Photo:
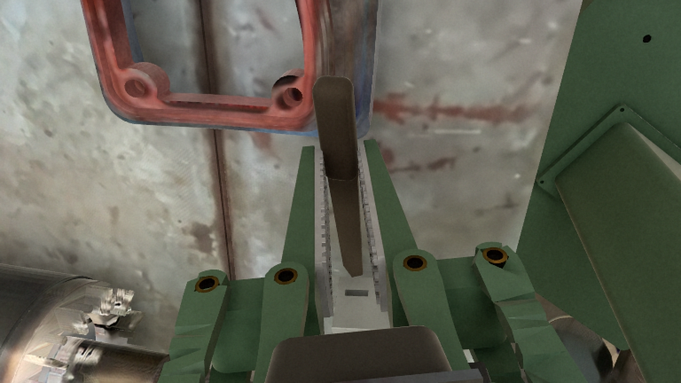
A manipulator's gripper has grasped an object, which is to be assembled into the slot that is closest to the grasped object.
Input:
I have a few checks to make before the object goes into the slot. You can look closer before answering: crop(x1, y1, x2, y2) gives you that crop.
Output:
crop(310, 200, 410, 300)
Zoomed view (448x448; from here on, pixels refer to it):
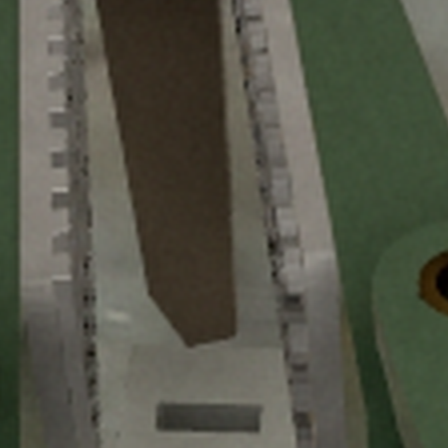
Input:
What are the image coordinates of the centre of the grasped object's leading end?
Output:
[196, 343]
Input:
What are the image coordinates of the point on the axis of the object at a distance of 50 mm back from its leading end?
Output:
[164, 67]
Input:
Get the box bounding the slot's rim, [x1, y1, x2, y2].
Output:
[154, 401, 262, 433]
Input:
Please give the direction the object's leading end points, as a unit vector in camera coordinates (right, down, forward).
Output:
[0.08, 0.68, 0.73]
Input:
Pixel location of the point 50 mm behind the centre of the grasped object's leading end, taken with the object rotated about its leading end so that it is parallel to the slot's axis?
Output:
[144, 41]
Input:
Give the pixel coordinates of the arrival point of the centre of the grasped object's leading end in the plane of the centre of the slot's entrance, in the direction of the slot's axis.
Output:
[209, 415]
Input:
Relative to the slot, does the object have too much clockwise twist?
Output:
Yes.
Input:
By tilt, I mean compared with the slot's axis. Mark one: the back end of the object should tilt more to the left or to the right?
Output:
left
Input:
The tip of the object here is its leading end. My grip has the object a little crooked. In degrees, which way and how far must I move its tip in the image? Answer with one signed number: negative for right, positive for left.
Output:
-2°
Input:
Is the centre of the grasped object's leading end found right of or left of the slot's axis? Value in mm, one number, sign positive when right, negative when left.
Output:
0.1
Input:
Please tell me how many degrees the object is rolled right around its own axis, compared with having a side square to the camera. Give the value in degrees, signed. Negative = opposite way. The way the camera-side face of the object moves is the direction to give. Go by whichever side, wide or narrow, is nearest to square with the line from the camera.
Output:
-18
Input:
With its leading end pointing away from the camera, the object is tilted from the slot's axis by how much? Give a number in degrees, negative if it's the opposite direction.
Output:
5
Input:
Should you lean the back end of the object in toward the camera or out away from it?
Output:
away
